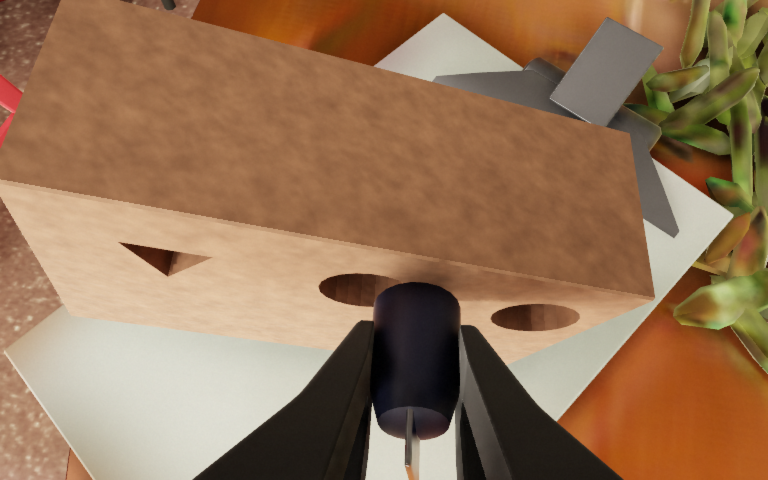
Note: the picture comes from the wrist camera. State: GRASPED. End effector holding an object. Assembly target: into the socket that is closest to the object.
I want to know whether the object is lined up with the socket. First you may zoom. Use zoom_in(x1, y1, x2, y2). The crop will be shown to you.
zoom_in(240, 180, 540, 480)
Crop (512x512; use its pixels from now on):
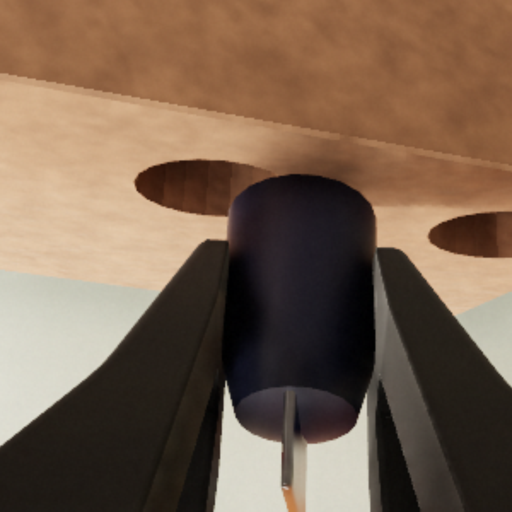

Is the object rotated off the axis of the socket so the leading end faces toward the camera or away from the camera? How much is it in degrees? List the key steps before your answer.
If it were straight, the object would be seen about 71° from end-on
It's seen about 53° from end-on
Its rear end leans 71 - 53 = 18° toward the camera, so its leading end points away from the camera
Answer: 18° away

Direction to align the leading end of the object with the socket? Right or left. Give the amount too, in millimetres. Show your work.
Leading end at [301, 221], socket at [214, 190]
Gap along the axis ≈ 3.8 mm
Pushed straight in, it lands at [302, 193]
Its miss has a component of 88.5 px right
Scale that way ≈ 7.94 px/mm
Offset = 88.5 / 7.94 = 11.1 mm
Answer: 11.1 mm left

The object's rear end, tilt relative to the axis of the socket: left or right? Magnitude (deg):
1° left
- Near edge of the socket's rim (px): [212, 159]
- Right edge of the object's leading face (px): [375, 226]
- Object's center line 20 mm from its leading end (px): [297, 367]
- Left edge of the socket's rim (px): [133, 185]
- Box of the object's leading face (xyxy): [228, 174, 375, 264]
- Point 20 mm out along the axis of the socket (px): [202, 349]
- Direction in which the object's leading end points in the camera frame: [0.06, -0.72, 0.70]
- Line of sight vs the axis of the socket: 70°
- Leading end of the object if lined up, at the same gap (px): [211, 218]
